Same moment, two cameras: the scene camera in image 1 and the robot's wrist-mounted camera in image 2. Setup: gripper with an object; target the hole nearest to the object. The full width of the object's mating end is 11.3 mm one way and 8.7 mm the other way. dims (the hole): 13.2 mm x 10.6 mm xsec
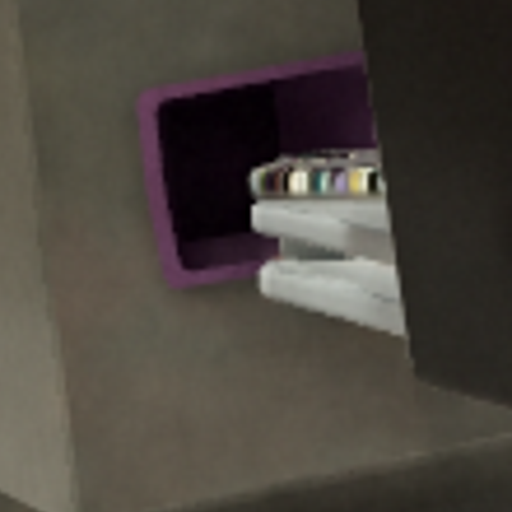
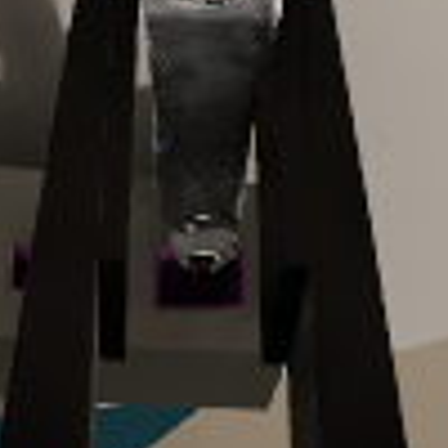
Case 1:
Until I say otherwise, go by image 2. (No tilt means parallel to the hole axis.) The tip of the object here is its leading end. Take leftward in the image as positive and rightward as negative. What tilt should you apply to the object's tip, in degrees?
6°
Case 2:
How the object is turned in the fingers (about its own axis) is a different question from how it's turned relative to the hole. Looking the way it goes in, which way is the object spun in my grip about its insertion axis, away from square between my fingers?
Clockwise
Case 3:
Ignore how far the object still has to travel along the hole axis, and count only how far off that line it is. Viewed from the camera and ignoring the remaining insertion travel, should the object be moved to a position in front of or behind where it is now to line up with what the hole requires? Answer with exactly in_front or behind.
in_front
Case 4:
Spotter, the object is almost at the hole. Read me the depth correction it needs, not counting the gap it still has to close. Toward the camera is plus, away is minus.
+3 mm
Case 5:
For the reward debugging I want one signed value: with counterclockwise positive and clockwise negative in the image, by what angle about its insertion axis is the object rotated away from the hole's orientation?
-3°
